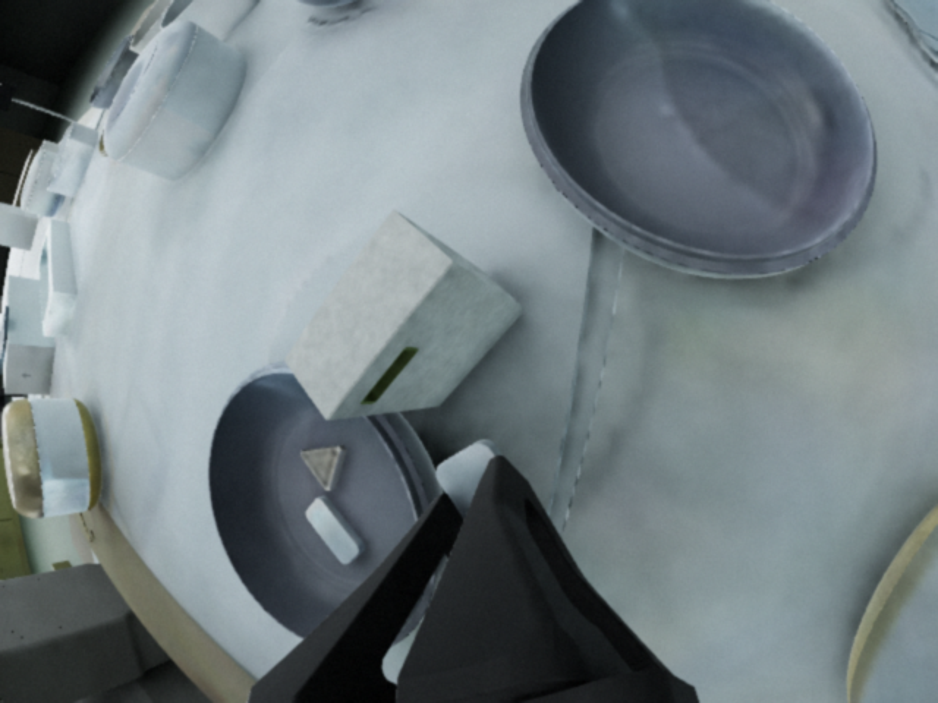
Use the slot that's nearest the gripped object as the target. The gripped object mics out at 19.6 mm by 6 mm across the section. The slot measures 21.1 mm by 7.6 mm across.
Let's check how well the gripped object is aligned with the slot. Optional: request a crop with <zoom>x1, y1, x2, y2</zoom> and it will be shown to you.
<zoom>320, 310, 550, 540</zoom>
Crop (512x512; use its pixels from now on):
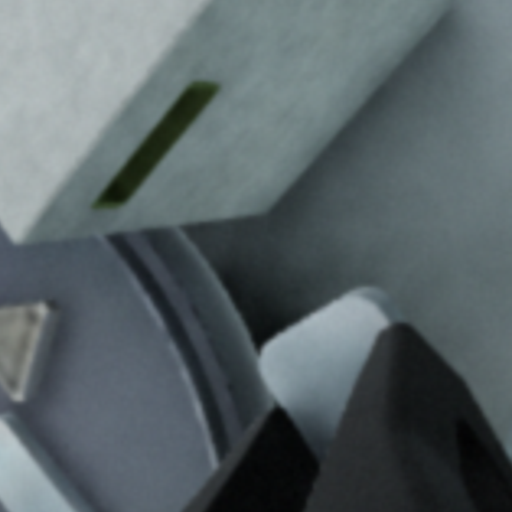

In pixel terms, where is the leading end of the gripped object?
[311, 315]

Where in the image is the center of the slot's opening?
[155, 147]

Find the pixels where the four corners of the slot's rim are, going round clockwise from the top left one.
[188, 87], [217, 90], [126, 201], [94, 203]

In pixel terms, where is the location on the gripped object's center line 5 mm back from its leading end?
[332, 348]

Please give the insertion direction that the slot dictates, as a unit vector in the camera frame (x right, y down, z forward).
[-0.67, -0.67, 0.31]

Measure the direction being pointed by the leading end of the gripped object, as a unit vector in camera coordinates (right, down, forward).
[-0.53, -0.83, 0.16]

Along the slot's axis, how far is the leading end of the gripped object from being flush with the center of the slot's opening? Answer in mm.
29.9 mm

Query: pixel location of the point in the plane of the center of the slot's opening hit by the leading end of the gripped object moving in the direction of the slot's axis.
[167, 154]

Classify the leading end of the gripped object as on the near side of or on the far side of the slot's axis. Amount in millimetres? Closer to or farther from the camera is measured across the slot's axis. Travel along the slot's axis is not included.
4.7 mm to the far side

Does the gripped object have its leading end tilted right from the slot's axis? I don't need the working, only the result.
Yes

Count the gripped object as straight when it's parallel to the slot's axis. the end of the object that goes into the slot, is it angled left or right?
right

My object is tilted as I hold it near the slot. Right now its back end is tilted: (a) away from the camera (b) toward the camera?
a

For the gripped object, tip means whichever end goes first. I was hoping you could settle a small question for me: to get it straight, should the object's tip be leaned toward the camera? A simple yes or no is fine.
No
